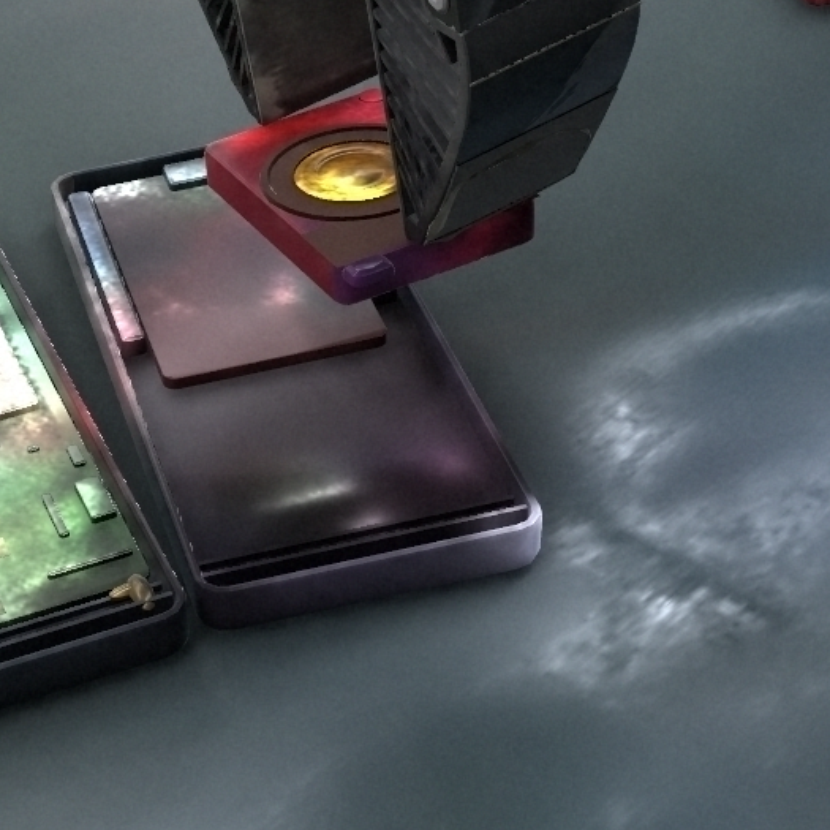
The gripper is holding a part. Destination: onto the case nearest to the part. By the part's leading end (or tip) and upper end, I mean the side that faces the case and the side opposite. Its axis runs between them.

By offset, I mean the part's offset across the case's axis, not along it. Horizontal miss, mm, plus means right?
15 mm
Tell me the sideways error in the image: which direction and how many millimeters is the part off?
Right, 15 mm
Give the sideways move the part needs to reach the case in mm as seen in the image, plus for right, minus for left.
-15 mm
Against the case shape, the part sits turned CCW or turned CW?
CCW
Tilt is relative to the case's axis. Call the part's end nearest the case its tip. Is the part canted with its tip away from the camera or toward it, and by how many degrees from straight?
Tip toward the camera, 4°
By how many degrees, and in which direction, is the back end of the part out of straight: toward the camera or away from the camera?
4°, away from the camera
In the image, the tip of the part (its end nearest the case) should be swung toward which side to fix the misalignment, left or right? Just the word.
left
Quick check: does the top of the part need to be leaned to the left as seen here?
No.
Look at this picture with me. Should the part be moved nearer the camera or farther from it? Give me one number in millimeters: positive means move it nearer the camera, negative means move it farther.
+7 mm
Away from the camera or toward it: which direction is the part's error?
Away from the camera.
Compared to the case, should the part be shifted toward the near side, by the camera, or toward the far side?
Toward the near side, 7 mm.
